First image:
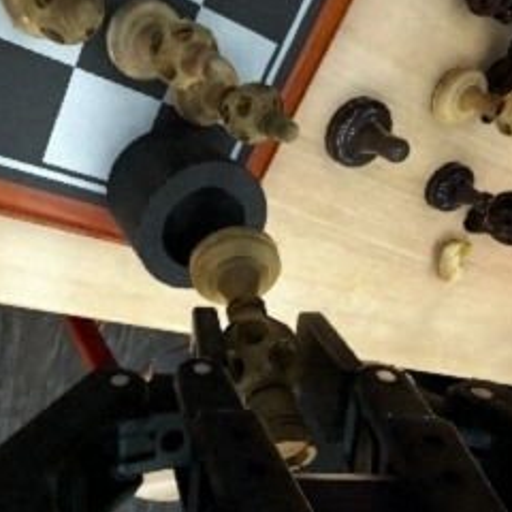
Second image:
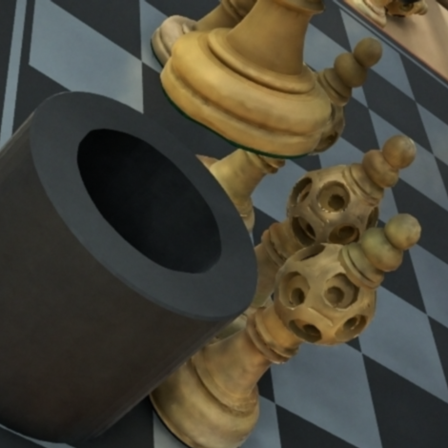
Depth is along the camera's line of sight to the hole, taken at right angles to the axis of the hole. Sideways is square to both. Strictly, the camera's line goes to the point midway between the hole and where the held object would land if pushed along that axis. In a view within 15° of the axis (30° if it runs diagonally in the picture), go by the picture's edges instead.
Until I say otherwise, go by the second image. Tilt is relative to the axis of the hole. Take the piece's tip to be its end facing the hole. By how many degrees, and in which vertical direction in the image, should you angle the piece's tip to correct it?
19.3° up
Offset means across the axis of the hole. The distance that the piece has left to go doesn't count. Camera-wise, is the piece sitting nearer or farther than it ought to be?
farther
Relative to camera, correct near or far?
Near
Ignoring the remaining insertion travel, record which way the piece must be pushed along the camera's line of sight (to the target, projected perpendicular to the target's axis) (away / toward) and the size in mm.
Toward, 0.7 mm
